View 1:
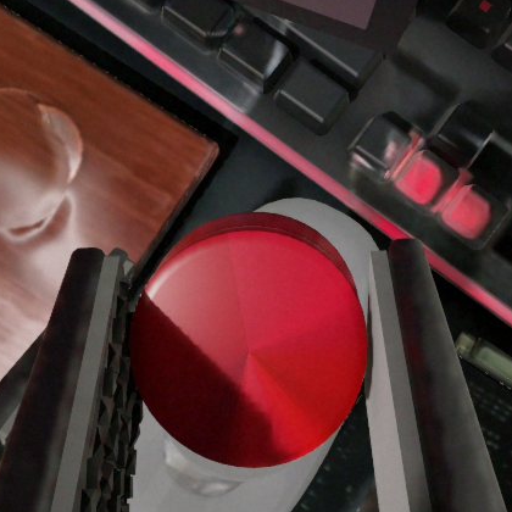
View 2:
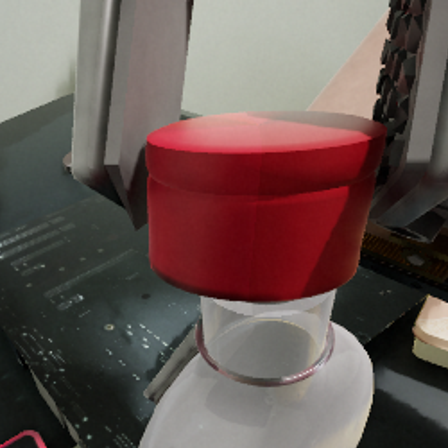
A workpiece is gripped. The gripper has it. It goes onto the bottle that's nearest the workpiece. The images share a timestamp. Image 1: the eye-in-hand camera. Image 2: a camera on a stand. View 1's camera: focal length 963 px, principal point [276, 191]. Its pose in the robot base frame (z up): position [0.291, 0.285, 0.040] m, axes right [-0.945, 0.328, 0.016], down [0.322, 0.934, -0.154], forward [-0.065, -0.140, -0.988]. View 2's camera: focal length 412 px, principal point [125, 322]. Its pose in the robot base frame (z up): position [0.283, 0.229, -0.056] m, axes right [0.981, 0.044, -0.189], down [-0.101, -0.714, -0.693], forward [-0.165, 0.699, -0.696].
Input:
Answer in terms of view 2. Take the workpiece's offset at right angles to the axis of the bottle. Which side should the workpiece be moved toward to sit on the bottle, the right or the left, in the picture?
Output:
right
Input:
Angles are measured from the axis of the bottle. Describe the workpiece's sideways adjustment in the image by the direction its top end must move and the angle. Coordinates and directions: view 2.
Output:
Left, 3°
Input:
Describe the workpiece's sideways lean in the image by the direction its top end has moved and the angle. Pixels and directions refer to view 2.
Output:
Right, 3°
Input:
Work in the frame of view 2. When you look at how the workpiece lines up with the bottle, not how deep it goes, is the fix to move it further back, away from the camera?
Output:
Yes
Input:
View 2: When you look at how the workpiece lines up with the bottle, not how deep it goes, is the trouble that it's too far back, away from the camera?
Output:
No
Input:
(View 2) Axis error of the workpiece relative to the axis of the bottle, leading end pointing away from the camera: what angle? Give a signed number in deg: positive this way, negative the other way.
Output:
-13
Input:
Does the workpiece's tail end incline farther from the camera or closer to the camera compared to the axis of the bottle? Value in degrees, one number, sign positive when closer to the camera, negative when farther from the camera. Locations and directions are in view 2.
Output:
-13
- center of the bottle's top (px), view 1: [243, 395]
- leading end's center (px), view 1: [254, 319]
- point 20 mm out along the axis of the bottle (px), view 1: [240, 404]
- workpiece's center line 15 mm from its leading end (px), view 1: [250, 345]
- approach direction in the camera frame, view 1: [-0.02, 0.15, 0.99]
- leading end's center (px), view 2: [246, 252]
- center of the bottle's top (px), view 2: [265, 270]
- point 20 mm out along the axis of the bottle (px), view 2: [271, 169]
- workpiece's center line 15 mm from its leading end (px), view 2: [255, 148]
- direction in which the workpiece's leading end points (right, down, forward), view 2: [0.08, 0.84, 0.54]
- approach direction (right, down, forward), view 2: [0.19, 0.69, 0.70]
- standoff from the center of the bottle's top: 12.2 mm
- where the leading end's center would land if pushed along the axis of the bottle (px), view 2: [245, 309]
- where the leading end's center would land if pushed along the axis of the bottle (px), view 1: [254, 321]
